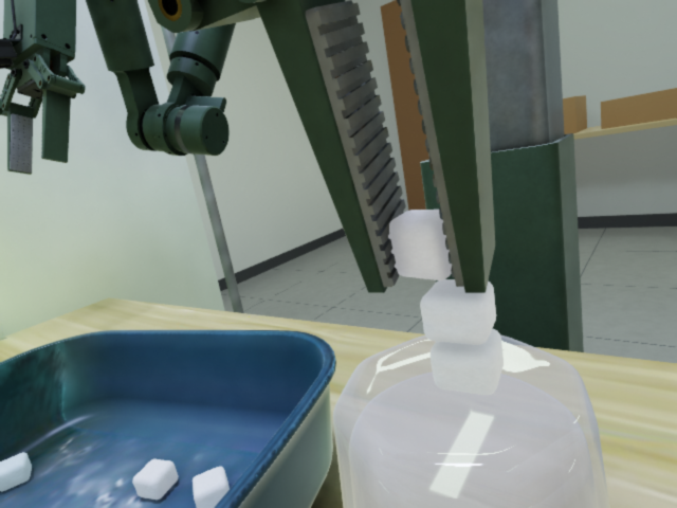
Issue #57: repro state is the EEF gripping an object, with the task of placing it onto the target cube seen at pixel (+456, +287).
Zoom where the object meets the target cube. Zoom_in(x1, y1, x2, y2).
zoom_in(330, 140, 550, 360)
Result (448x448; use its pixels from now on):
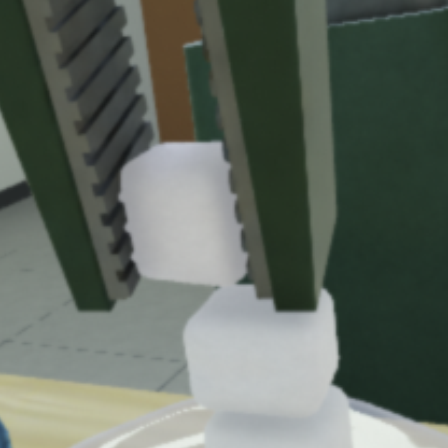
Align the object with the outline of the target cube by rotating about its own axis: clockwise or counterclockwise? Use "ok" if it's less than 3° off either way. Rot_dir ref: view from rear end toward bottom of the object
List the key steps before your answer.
Across its bottom, its midline runs from (153, 263) to (258, 273)
Matched to the target cube, that would run from (149, 268) to (262, 268)
So it's rolled about 11° clockwise
Answer: counterclockwise
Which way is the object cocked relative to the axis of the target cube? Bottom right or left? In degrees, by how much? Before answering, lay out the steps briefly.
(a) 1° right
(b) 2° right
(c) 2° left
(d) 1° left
Bottom at (203, 268)
10 mm back along its center line: (191, 198)
If it were straight, that would be at (194, 195)
The difference has a component of 2.6 px left
At about 7.85 px/mm, that's 2.6 / 7.85 = 0.3 mm
Its rear end leans asin(0.3 / 10) = 2° that way, so its bottom points right
Answer: b
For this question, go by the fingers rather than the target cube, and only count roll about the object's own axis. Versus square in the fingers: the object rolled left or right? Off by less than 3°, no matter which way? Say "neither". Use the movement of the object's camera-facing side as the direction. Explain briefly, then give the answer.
Across its bottom, its midline runs from (153, 263) to (258, 273)
Square in the fingers, that would run from (148, 269) to (262, 266)
So it's rolled about 14° left
Answer: left
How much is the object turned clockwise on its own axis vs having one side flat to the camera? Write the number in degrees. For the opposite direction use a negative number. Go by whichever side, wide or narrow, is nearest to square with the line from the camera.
32
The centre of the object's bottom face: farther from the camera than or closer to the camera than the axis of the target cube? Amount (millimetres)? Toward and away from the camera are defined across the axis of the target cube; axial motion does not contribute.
farther, 5.0 mm
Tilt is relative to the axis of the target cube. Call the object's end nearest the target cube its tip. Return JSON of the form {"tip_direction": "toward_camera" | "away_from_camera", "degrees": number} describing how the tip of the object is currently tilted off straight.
{"tip_direction": "away_from_camera", "degrees": 7}
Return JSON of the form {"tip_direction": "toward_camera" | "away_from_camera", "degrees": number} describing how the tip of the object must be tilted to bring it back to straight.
{"tip_direction": "toward_camera", "degrees": 7}
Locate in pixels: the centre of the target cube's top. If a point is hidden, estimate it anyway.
(256, 300)
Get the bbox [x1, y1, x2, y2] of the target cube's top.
[180, 280, 329, 324]
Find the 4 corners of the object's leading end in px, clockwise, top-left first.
(130, 282), (175, 245), (278, 252), (236, 295)
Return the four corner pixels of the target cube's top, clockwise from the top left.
(217, 280), (329, 280), (303, 324), (180, 321)
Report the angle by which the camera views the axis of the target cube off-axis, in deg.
70°
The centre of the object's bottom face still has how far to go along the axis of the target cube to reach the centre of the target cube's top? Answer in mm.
3.4 mm
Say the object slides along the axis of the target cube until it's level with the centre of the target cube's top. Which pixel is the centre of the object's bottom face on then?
(206, 292)
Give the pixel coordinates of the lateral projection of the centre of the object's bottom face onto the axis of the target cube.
(253, 274)
